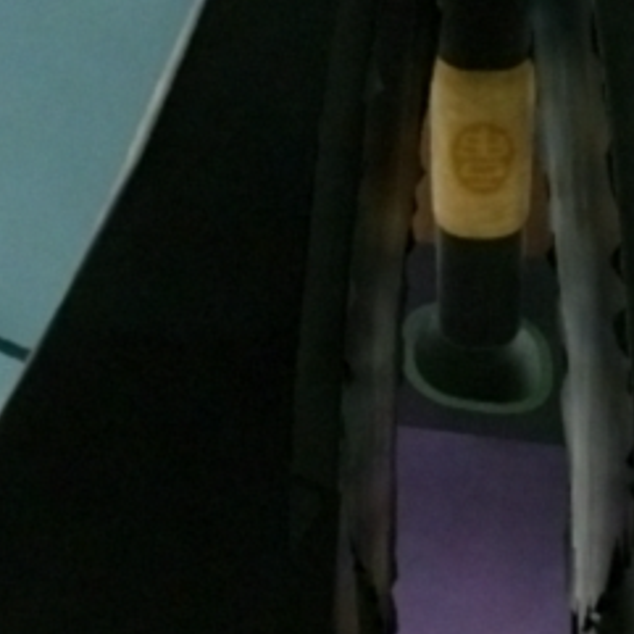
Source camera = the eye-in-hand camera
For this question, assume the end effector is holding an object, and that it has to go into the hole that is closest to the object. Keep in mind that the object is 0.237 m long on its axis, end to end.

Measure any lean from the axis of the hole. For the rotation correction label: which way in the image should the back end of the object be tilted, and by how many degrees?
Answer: Right, 8°
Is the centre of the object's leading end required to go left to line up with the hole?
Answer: No
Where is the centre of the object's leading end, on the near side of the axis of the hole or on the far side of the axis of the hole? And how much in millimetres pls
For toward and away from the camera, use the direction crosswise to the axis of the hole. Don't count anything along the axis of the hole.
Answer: Far side, 1.5 mm
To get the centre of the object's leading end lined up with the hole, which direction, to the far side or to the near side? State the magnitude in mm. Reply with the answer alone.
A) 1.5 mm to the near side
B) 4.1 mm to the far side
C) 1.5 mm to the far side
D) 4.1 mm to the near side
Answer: A
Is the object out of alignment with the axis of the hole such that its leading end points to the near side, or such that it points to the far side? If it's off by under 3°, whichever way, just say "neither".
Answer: Far side
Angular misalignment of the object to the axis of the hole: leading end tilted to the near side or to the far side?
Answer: Far side
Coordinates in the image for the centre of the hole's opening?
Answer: [477, 356]
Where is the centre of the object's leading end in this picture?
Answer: [479, 318]
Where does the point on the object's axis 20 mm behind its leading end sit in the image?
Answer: [481, 177]
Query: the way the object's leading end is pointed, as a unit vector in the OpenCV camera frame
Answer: [-0.05, 0.52, 0.85]
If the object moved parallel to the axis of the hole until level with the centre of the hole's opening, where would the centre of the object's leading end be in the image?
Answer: [472, 342]
